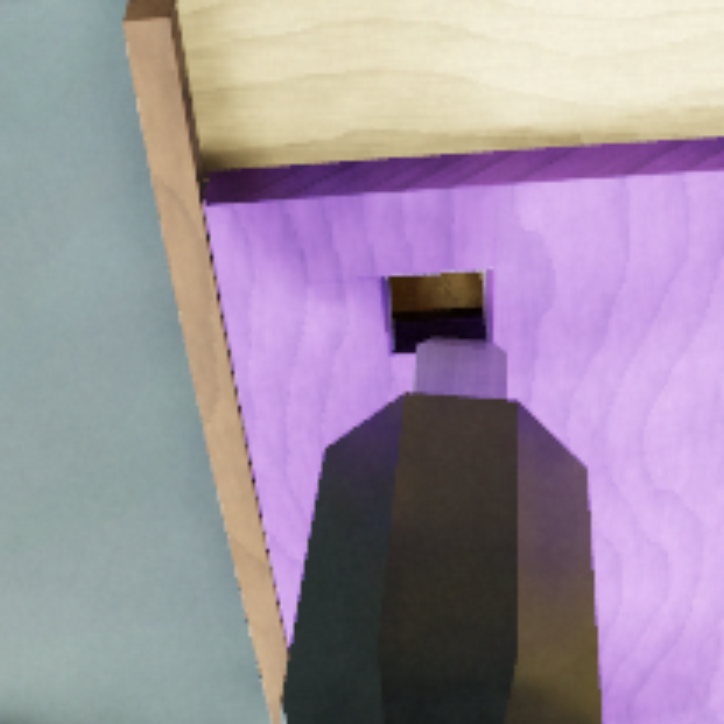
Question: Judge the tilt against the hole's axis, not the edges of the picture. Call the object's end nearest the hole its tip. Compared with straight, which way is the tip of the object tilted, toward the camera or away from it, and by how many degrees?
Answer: Away from the camera, 9°
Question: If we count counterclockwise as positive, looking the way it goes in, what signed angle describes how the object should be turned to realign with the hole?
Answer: 6°
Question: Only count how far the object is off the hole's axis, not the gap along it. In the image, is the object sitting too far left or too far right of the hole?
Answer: Right
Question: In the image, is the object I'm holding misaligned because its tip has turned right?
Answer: Yes
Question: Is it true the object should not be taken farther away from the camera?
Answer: Yes
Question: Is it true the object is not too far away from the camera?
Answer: No
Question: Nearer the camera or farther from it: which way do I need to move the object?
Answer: Nearer the camera.
